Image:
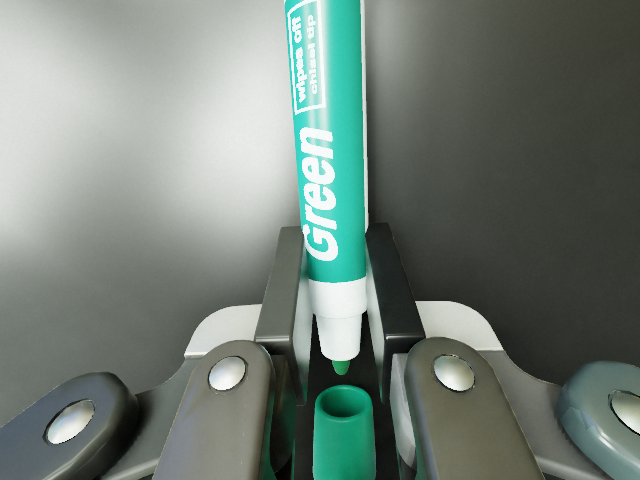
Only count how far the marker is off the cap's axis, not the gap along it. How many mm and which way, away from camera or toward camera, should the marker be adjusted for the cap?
3.0 mm toward the camera.
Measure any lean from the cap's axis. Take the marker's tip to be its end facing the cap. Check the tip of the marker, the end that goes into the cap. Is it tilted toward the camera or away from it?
Away from it
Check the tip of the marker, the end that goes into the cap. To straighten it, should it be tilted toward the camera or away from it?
Toward the camera
